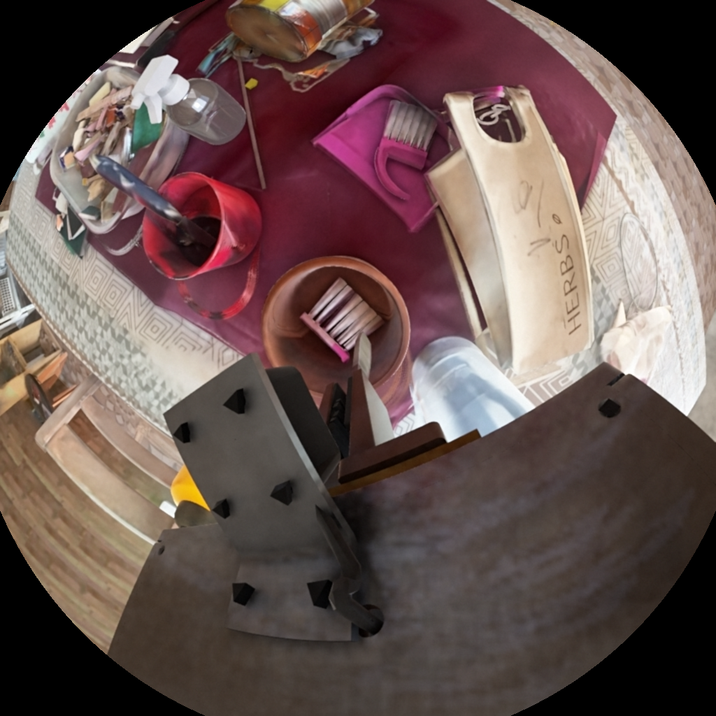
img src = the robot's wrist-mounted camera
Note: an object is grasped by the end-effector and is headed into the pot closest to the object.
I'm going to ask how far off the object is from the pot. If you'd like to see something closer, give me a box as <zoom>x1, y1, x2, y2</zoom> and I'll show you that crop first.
<zoom>210, 170, 560, 520</zoom>
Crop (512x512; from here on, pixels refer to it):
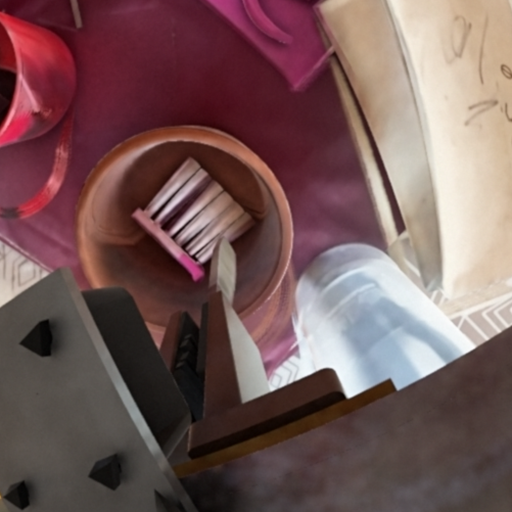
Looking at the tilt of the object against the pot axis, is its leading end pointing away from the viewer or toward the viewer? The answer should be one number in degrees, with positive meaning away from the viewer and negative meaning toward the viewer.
2.4
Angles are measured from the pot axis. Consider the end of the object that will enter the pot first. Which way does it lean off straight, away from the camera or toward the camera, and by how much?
Away from the camera, 2.4°
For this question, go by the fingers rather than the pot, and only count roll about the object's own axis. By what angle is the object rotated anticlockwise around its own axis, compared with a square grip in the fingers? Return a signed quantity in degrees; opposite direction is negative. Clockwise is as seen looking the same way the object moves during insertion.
0.9
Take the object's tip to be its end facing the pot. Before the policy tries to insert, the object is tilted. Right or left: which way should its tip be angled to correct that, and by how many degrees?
Left, 2.7 degrees
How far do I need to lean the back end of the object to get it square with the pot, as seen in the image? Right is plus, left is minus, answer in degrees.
2.7°
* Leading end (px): (227,246)
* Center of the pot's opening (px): (179,241)
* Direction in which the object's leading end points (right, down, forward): [0.06, -0.37, 0.93]
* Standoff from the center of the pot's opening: 5.6 mm
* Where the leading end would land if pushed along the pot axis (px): (227,243)
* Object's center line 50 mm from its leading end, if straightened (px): (227,287)
